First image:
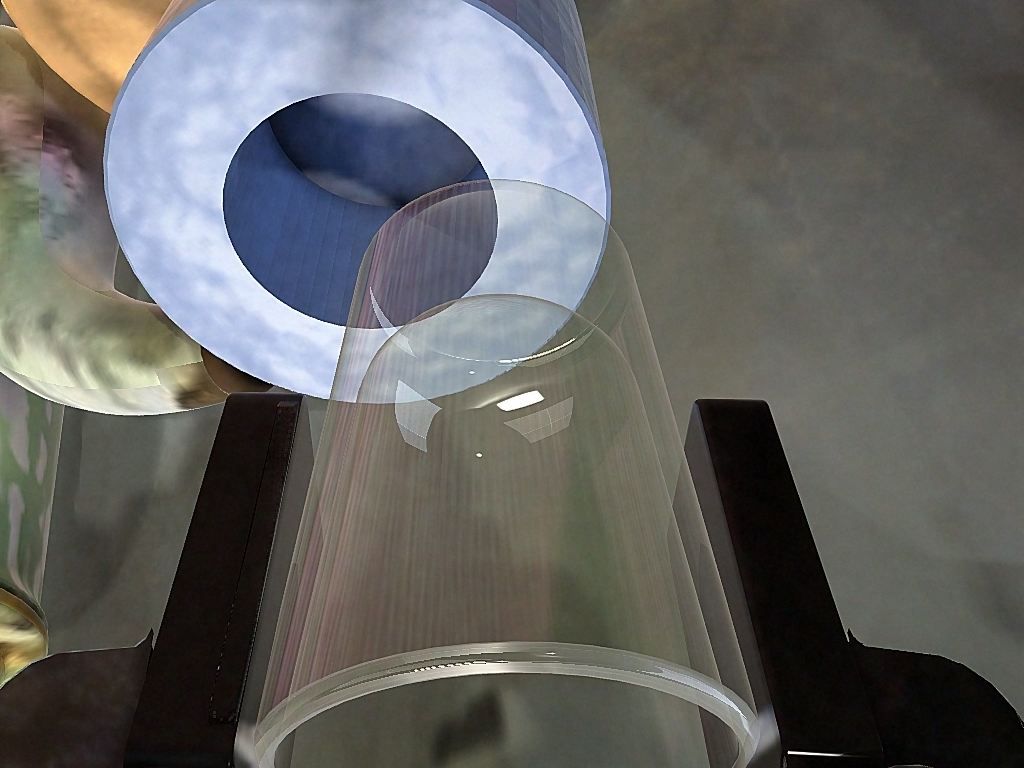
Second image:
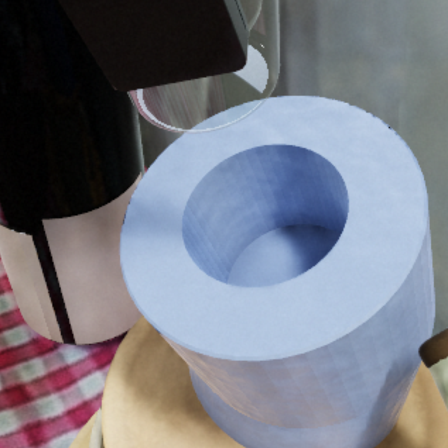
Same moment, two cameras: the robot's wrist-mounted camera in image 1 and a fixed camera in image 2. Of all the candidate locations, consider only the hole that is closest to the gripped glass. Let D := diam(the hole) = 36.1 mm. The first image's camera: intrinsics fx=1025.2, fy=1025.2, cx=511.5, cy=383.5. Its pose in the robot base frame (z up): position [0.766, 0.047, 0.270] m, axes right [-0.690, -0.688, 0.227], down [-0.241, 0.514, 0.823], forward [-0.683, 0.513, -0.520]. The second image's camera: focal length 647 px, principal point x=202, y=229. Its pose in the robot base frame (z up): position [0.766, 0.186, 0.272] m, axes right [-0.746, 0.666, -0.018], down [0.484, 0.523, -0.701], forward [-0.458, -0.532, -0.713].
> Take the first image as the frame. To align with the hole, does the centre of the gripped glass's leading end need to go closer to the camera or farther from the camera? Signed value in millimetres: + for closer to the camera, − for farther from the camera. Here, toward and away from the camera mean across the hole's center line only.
-8.3
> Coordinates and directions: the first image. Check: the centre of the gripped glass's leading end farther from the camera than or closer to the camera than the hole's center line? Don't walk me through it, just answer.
Closer
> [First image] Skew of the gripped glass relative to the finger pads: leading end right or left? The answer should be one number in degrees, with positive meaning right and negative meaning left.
0
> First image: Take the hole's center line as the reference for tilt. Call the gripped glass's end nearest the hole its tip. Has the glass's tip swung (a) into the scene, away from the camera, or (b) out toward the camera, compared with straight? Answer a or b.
b
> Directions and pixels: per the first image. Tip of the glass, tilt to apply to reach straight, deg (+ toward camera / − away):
-7°
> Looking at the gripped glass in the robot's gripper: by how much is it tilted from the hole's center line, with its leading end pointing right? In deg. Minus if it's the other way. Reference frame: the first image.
-1
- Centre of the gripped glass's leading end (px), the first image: x=495, y=280
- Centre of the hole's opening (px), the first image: x=361, y=221
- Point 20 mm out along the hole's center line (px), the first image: x=346, y=311
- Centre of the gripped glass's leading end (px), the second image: x=205, y=81
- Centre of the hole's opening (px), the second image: x=262, y=211
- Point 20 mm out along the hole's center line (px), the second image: x=236, y=152
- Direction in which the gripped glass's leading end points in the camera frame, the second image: [0.20, 0.54, 0.82]
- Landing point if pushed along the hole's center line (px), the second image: x=236, y=151
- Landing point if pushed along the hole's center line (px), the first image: x=493, y=178
